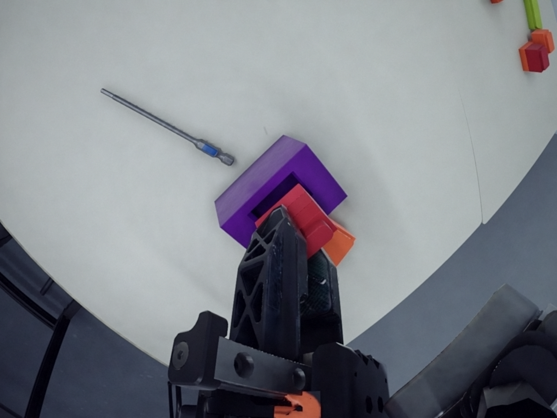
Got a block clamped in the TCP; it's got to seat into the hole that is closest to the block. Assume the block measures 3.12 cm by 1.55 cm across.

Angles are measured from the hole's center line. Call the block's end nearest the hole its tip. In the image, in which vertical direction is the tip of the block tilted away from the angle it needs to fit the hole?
Up

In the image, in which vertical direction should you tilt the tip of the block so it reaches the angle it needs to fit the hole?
Down
